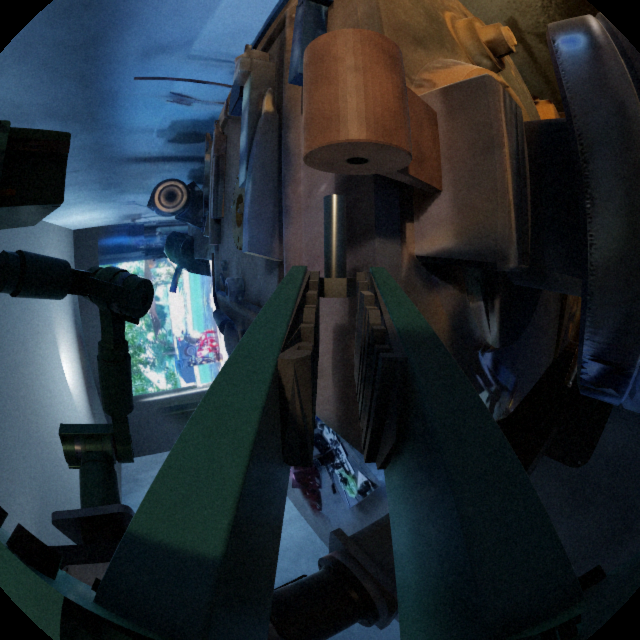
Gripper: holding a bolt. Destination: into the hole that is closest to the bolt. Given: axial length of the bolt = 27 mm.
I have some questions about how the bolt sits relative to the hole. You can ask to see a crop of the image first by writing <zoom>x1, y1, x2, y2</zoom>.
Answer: <zoom>200, 70, 450, 320</zoom>
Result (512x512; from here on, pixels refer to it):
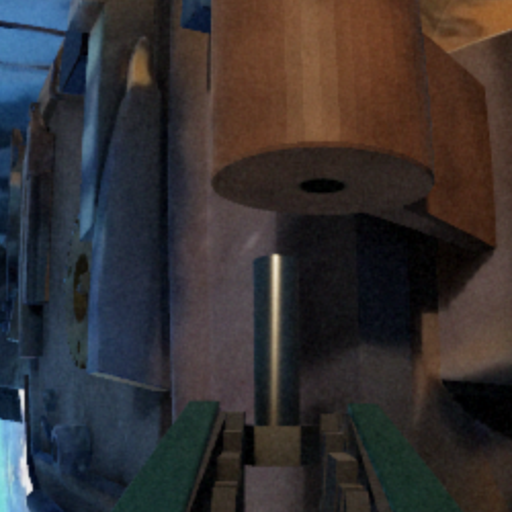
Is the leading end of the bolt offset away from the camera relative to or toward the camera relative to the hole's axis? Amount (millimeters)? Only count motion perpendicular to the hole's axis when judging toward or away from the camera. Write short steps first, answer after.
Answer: Leading end at [275, 260], hole at [322, 186]
Gap along the axis ≈ 12.2 mm
Pushed straight in, it lands at [274, 174]
Its miss has a component of 11.4 px toward the camera
Scale that way ≈ 2.24 px/mm
Offset = 11.4 / 2.24 = 5.1 mm
Final answer: Toward, 5.1 mm
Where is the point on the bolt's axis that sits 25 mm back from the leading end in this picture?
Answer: [277, 447]
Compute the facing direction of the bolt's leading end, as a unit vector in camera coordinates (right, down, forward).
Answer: [-0.01, -0.98, -0.19]
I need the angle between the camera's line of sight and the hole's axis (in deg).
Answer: 72°
